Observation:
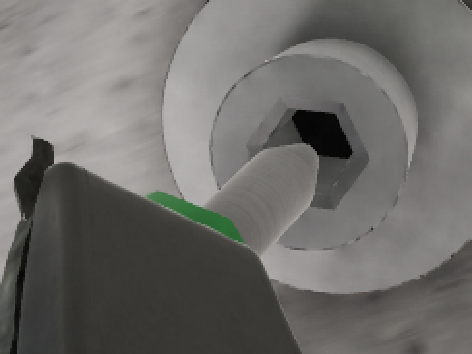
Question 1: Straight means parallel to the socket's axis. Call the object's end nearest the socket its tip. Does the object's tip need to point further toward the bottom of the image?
Yes

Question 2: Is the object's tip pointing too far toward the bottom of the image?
No

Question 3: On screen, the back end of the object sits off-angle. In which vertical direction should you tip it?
Up

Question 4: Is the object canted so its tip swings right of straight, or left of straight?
Right

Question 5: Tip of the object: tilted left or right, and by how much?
Right by 14°

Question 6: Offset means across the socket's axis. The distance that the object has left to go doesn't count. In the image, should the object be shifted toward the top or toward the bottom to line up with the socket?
Toward the bottom

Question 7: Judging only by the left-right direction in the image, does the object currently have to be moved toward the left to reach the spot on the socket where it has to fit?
Yes

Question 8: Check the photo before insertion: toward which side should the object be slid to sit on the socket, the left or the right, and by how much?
The left, 1.3 mm
